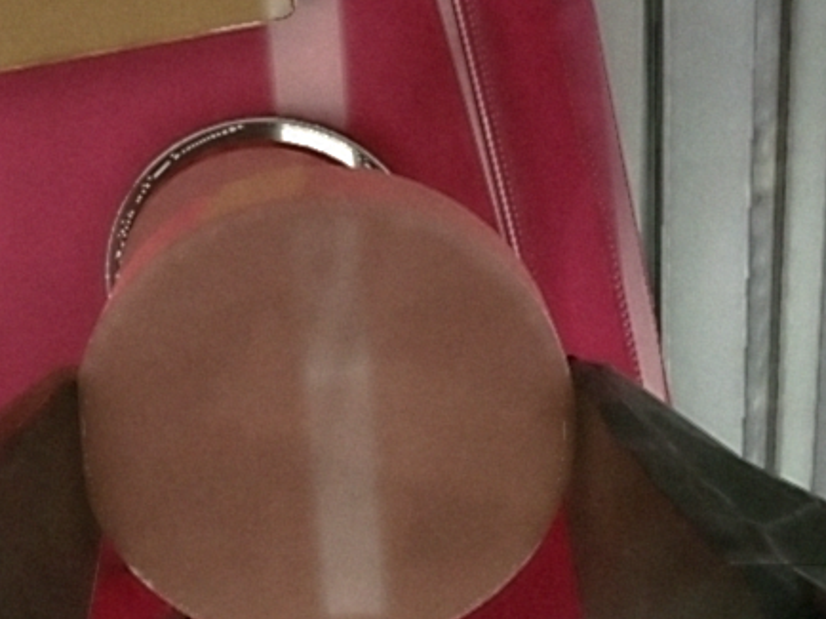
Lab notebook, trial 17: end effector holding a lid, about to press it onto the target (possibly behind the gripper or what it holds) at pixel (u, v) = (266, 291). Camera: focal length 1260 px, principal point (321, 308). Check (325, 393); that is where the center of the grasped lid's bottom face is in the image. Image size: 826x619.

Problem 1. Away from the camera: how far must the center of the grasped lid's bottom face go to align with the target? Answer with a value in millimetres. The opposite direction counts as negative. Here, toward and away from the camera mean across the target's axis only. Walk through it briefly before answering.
Leading end at (325, 393), target at (266, 291)
Gap along the axis ≈ 58.2 mm
Pushed straight on, it lands at (327, 249)
Its miss has a component of 47.4 px towards the camera
Scale that way ≈ 5.81 px/mm
Offset = 47.4 / 5.81 = 8.2 mm
So: 8.2
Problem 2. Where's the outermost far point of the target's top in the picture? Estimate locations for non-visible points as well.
(255, 425)
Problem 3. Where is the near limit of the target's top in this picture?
(277, 146)
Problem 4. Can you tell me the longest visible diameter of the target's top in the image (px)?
294
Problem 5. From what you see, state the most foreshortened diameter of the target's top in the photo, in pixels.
274
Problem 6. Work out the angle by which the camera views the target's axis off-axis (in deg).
19
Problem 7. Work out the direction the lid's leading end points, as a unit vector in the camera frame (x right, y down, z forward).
[0.02, -0.34, 0.94]
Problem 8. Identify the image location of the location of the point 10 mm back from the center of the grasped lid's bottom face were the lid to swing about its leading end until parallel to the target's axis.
(324, 429)
